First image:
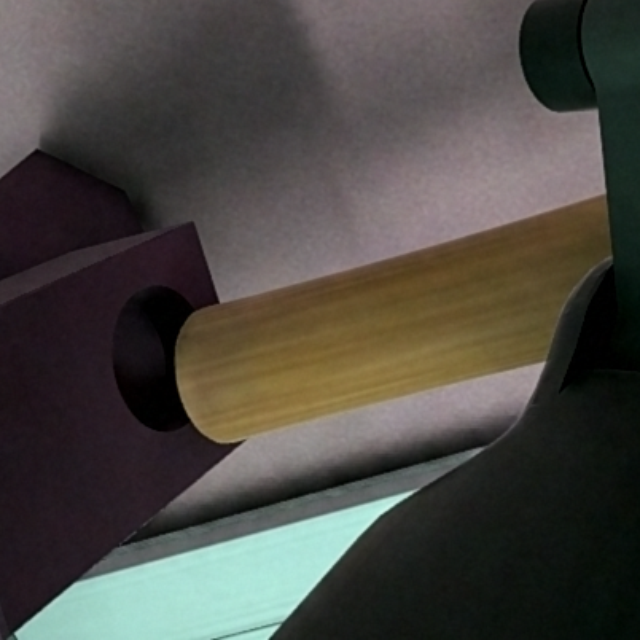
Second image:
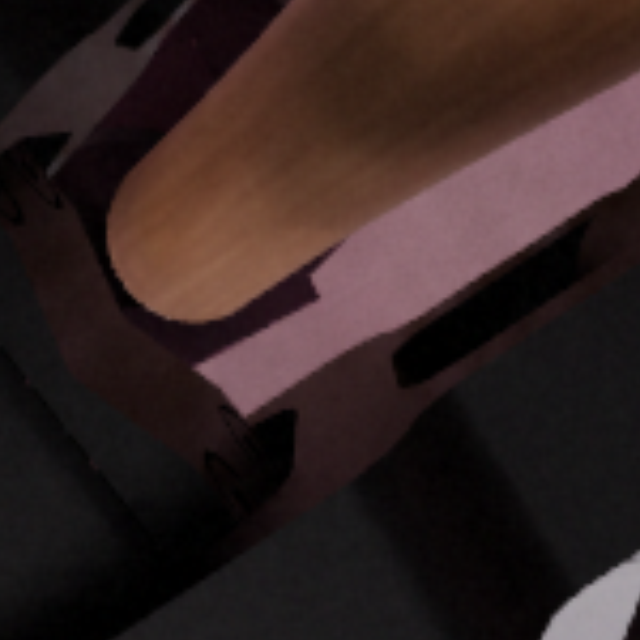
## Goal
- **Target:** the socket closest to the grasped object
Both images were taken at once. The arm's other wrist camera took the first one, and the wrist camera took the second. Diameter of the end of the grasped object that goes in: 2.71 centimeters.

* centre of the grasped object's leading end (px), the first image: (210, 376)
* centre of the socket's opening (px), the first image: (163, 357)
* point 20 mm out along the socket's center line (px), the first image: (247, 340)
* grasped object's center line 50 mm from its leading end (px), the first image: (437, 315)
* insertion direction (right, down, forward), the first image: [-0.89, 0.24, 0.39]
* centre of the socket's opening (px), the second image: (128, 214)
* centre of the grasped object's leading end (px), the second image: (189, 235)
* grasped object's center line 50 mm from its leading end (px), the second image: (301, 142)
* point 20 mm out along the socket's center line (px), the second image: (150, 192)
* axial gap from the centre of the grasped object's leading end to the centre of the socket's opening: 4.3 mm
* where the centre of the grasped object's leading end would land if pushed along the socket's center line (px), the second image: (183, 239)
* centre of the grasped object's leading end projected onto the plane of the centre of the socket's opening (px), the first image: (193, 379)
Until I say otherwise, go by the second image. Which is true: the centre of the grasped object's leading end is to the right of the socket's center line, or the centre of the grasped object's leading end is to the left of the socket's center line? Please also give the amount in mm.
right, 9.0 mm
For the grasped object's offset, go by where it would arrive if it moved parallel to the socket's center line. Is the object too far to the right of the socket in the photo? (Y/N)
Y
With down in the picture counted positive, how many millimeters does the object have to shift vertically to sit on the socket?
-3.5 mm
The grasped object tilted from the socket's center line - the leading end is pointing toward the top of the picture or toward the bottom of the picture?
down
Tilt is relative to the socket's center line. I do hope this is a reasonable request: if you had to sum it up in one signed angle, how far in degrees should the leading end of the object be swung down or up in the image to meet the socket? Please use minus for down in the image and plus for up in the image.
+5°
